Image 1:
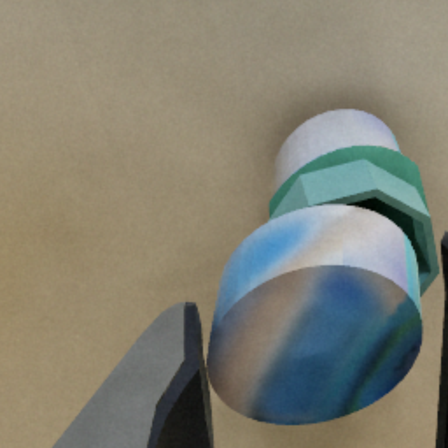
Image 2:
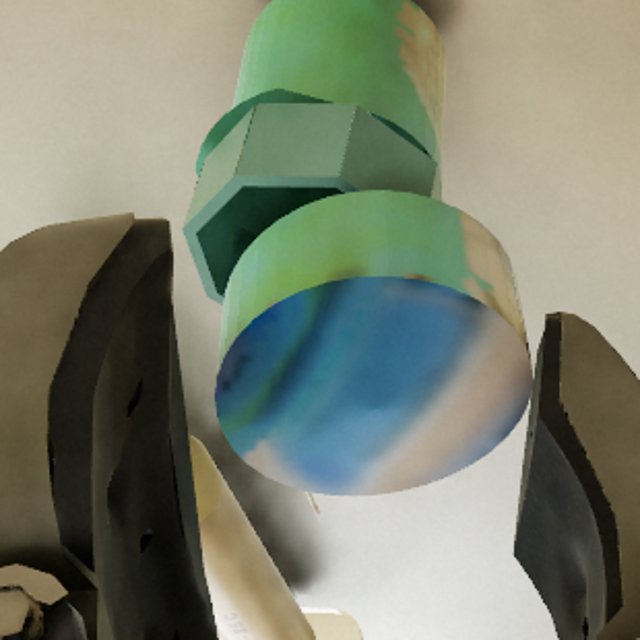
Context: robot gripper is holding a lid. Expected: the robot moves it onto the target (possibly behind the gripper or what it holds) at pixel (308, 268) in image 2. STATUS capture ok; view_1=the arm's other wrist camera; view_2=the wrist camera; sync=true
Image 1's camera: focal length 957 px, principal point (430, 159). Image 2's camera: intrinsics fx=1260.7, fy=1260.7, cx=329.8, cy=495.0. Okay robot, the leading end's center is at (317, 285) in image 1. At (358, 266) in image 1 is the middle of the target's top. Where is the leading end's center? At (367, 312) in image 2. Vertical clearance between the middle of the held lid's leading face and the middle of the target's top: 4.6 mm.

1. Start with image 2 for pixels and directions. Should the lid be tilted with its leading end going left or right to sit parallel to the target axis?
right
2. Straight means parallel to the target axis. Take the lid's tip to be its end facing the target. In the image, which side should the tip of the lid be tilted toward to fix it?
Right
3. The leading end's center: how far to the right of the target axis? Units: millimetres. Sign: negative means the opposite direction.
+7.2
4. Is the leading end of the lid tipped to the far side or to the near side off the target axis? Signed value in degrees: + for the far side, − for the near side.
+11
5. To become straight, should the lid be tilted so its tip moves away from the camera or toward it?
It should be tilted so its tip moves toward the camera.
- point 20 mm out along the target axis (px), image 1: (383, 338)
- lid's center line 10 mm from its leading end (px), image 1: (318, 331)
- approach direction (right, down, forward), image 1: [-0.25, -0.42, 0.87]
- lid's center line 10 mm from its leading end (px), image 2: (365, 379)
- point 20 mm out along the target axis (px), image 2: (272, 419)
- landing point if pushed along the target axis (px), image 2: (374, 279)
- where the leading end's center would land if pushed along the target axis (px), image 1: (313, 269)
